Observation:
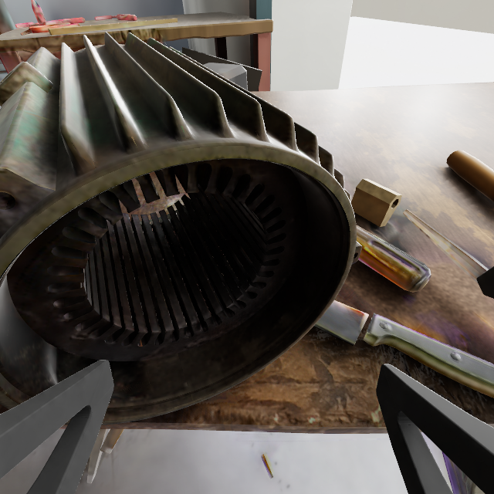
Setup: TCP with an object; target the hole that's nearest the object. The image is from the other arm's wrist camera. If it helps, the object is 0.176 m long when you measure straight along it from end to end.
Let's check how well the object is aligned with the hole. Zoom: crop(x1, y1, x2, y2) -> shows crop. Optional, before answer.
crop(370, 160, 470, 260)
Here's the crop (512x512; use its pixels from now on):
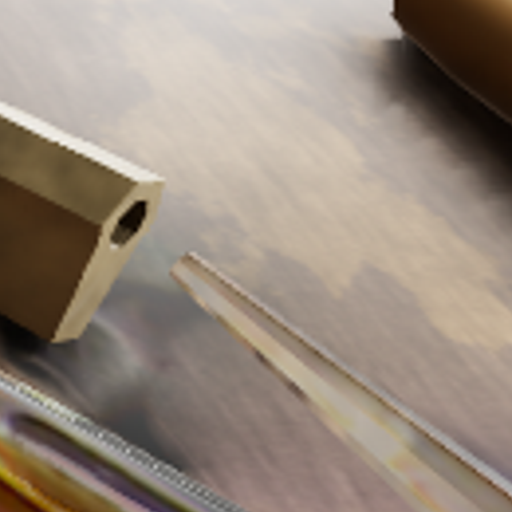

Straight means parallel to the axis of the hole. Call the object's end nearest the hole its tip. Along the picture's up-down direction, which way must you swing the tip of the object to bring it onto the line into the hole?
Downward

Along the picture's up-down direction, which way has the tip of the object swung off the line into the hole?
Upward

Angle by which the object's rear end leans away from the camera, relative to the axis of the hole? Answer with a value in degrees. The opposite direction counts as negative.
-8

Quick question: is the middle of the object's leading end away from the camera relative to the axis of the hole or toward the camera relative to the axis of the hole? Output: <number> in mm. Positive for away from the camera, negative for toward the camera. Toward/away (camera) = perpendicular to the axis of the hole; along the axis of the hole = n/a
-9.1

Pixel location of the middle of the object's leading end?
(182, 264)

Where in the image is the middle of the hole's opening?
(129, 224)

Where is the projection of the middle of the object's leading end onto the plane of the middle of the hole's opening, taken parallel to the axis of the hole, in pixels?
(106, 226)

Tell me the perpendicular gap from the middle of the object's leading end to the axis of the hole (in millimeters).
9.3 mm
